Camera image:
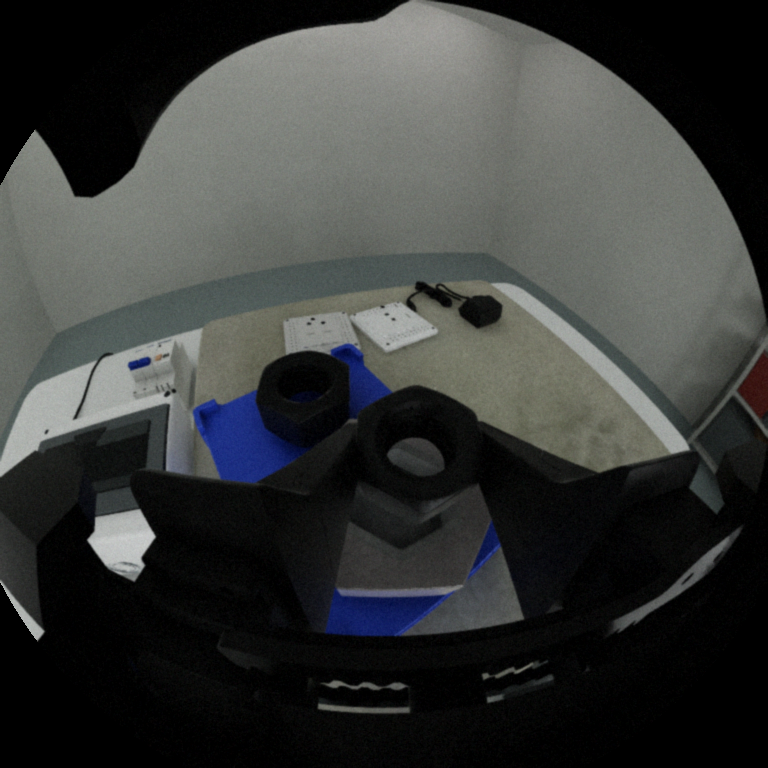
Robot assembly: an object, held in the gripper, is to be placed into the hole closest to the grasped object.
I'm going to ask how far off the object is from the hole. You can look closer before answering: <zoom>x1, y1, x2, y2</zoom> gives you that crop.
<zoom>290, 360, 520, 590</zoom>
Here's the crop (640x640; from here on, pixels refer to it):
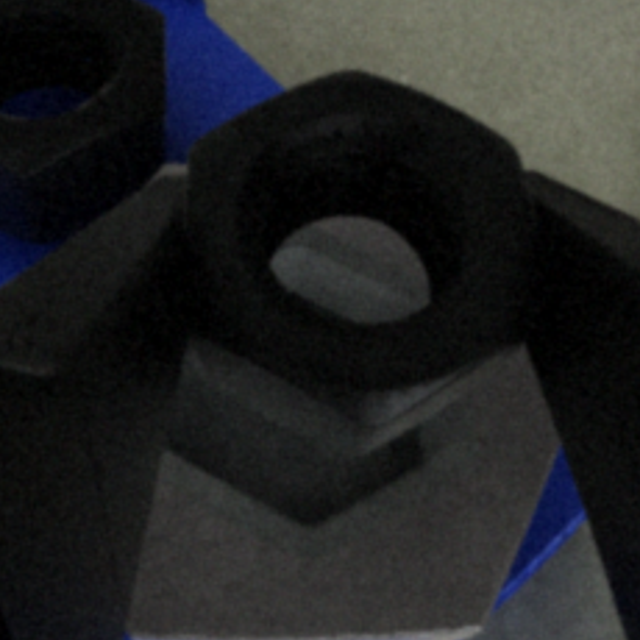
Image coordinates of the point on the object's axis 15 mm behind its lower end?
(355, 260)
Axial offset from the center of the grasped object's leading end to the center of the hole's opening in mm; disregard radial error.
19 mm
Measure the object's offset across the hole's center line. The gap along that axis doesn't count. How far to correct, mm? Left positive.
3 mm
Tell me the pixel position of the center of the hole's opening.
(303, 375)
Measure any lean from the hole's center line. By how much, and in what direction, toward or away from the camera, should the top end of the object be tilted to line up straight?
11° away from the camera
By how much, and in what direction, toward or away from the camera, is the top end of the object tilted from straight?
11° toward the camera
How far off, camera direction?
4 mm too far from the camera.
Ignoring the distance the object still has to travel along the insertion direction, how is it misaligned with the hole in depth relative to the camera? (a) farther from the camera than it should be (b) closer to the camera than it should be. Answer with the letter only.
a
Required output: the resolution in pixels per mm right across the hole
6.2
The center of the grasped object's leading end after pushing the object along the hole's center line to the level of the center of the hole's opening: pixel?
(326, 356)
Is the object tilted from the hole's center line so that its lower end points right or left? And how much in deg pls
Right, 1 degree
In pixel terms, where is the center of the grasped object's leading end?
(344, 300)
